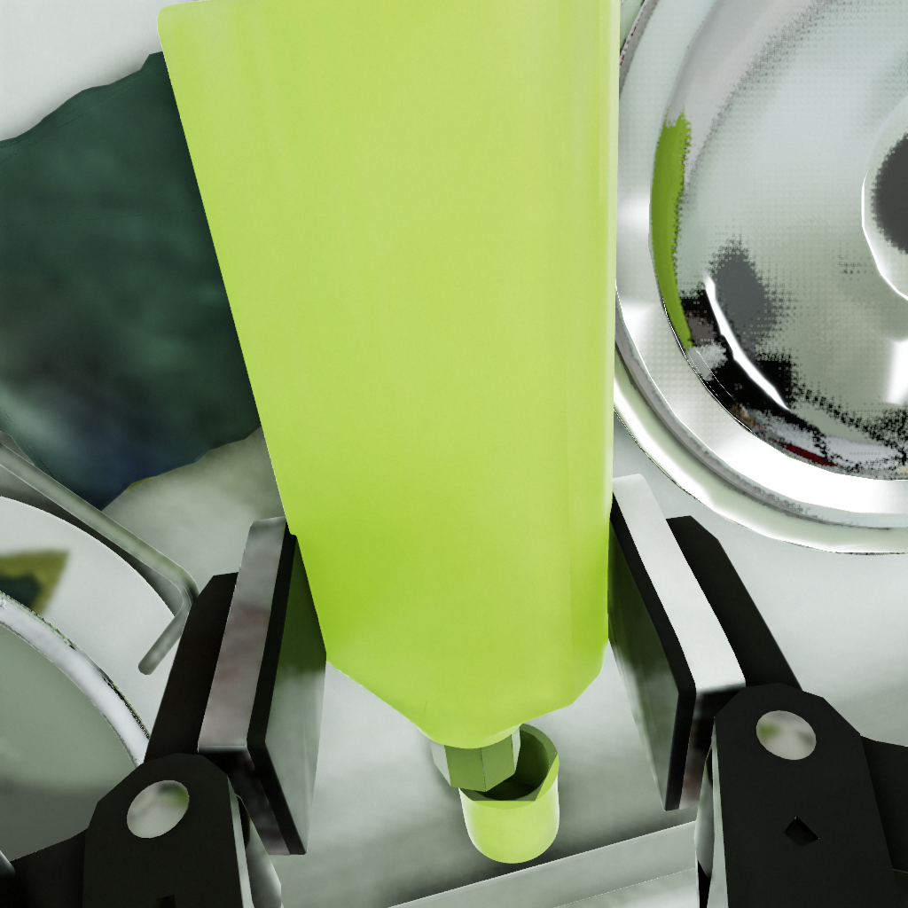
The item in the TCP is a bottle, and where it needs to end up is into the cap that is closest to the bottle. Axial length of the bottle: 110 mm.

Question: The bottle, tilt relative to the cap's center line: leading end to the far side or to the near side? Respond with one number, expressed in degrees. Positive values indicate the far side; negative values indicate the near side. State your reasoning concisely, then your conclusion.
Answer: Leading end at (477, 752)
50 mm back along its center line: (447, 512)
If it were straight, that would be at (439, 498)
The difference has a component of 13.9 px to the near side
At about 3.93 px/mm, that's 13.9 / 3.93 = 3.5 mm
Its back end leans asin(3.5 / 50) = 4° that way, so its leading end points to the far side
Answer: 4
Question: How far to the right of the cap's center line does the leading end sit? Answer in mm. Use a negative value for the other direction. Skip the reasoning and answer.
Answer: -4.7
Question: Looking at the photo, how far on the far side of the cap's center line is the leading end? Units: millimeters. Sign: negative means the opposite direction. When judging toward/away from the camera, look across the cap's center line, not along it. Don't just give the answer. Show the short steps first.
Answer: Leading end at (477, 752), cap at (505, 762)
Gap along the axis ≈ 13.4 mm
Pushed straight in, it lands at (485, 806)
Its miss has a component of 40.1 px to the near side
Scale that way ≈ 4.73 px/mm
Offset = 40.1 / 4.73 = 8.5 mm
Answer: -8.5
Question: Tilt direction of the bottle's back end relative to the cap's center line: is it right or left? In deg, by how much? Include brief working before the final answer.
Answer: Leading end at (477, 752)
50 mm back along its center line: (447, 512)
If it were straight, that would be at (439, 498)
The difference has a component of 6.2 px right
At about 7.45 px/mm, that's 6.2 / 7.45 = 0.8 mm
Its back end leans asin(0.8 / 50) = 1° that way, so its leading end points left
Answer: Right, 1°
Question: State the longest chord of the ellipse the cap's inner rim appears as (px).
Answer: 88 px
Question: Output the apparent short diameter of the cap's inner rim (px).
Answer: 72 px
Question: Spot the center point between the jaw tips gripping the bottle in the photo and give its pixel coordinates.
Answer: (450, 531)
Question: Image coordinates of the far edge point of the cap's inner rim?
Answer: (500, 728)
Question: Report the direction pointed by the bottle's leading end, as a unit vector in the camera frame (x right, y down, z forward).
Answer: [0.10, 0.84, 0.53]
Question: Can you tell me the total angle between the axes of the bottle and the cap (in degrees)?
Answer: 4°
